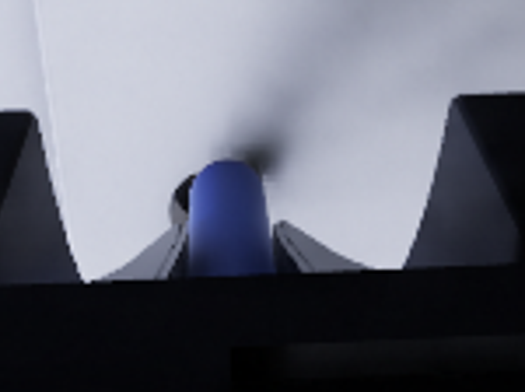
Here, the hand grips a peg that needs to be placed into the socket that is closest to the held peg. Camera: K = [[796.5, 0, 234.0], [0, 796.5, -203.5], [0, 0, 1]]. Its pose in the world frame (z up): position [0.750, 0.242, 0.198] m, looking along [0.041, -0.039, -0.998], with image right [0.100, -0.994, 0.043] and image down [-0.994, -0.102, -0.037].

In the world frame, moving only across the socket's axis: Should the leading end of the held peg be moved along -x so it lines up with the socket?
yes

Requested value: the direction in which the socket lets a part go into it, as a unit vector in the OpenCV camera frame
[-0.04, 0.04, 1.00]

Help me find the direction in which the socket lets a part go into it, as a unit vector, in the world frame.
[0.00, 0.00, -1.00]

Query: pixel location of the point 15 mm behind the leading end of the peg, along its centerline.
[229, 232]

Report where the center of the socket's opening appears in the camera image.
[208, 210]

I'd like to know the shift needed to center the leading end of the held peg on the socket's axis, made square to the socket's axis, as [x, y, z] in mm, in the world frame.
[-6.6, 3.4, 0.0]

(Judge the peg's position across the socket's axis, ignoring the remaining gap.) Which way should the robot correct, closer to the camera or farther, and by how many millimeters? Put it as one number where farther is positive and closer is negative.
+6.0 mm

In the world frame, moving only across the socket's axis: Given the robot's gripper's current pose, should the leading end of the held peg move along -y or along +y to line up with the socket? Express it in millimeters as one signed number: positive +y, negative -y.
3.4

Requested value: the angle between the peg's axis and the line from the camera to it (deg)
24

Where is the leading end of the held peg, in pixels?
[227, 196]

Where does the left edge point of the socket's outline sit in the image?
[169, 213]
